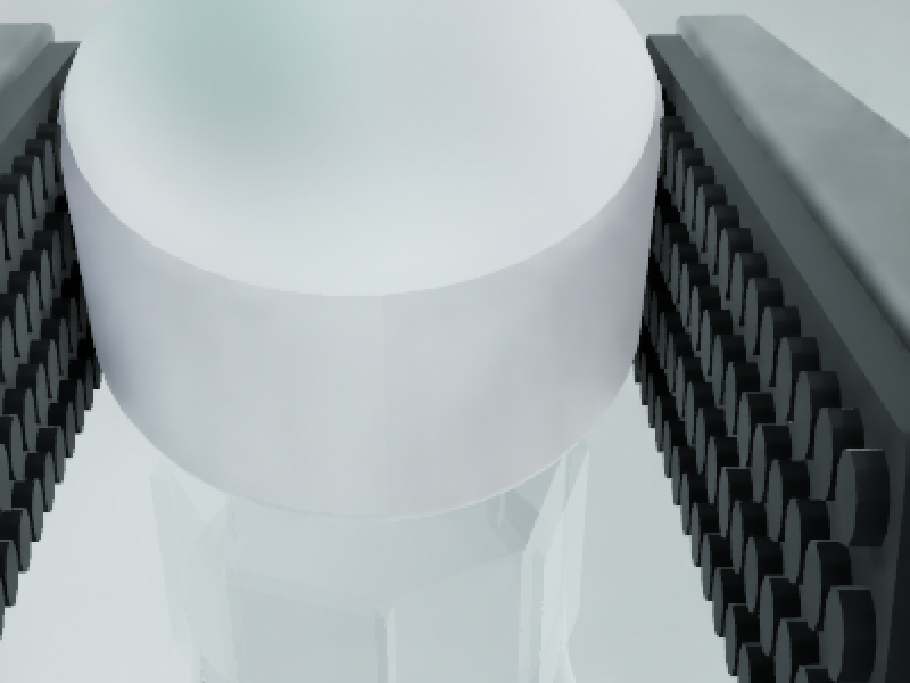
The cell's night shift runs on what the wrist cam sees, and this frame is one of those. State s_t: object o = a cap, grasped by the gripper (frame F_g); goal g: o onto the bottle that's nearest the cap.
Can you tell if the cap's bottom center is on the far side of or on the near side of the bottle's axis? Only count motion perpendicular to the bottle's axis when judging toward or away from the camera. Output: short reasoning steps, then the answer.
Bottom at (367, 327), bottle at (368, 461)
Gap along the axis ≈ 8.6 mm
Pushed straight on, it lands at (370, 433)
Its miss has a component of 27.9 px to the far side
Scale that way ≈ 10.38 px/mm
Offset = 27.9 / 10.38 = 2.7 mm
Answer: Far side
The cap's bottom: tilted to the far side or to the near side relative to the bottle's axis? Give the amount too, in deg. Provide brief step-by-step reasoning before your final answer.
Bottom at (367, 327)
10 mm back along its center line: (363, 203)
If it were straight, that would be at (363, 190)
The difference has a component of 12.2 px to the near side
At about 10.08 px/mm, that's 12.2 / 10.08 = 1.2 mm
Its back end leans asin(1.2 / 10) = 7° that way, so its bottom points to the far side
Answer: 7 degrees to the far side
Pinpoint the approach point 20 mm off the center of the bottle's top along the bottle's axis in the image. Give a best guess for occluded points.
(360, 197)
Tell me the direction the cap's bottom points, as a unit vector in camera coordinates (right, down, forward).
[0.01, 0.59, 0.81]
